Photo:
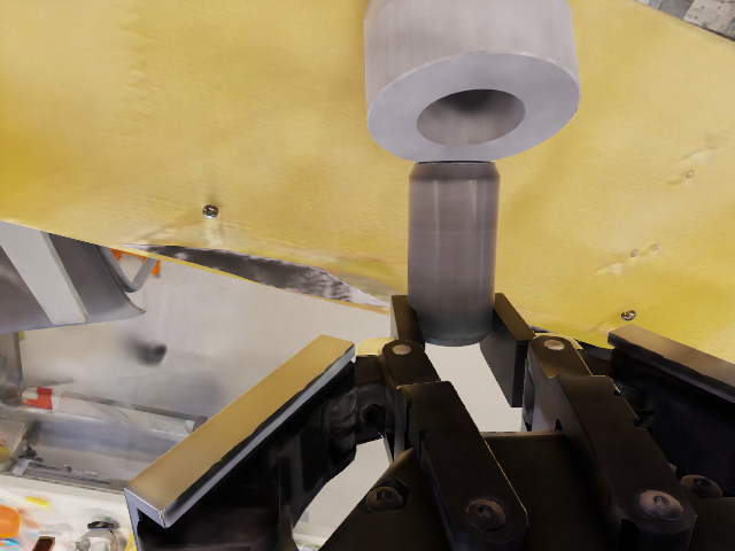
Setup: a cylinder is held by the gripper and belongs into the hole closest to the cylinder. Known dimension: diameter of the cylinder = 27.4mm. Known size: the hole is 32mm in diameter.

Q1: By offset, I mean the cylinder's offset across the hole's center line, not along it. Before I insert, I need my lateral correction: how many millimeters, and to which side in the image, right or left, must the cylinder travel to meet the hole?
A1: 5.5 mm, right
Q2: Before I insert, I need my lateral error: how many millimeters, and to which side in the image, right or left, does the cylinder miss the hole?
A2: 5.5 mm, left
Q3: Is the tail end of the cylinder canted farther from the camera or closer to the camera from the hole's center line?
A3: Farther
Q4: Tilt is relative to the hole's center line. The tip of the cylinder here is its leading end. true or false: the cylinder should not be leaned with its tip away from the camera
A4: false
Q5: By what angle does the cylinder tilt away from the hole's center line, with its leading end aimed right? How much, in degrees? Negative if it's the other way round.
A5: 6
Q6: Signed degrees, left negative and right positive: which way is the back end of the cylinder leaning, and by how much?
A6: -6°
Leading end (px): (454, 162)
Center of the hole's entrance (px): (469, 120)
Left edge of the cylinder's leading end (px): (412, 162)
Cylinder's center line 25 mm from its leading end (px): (451, 244)
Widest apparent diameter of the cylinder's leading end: 85 px
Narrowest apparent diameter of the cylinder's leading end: 4 px
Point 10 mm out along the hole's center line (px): (472, 150)
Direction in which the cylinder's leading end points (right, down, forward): [-0.02, -0.96, -0.27]
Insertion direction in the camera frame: [-0.02, -0.97, 0.23]
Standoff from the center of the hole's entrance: 13.0 mm
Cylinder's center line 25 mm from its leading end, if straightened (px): (459, 243)
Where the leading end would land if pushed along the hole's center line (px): (451, 123)
